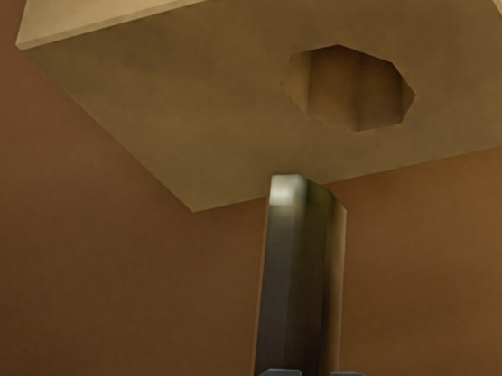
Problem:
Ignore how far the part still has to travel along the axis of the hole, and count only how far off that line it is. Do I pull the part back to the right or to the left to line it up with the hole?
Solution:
right

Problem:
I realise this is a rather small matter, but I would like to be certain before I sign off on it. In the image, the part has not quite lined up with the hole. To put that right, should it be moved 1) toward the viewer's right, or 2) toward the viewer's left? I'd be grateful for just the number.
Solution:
1

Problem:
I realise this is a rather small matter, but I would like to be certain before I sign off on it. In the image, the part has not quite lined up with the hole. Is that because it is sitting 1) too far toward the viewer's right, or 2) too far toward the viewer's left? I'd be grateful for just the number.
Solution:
2
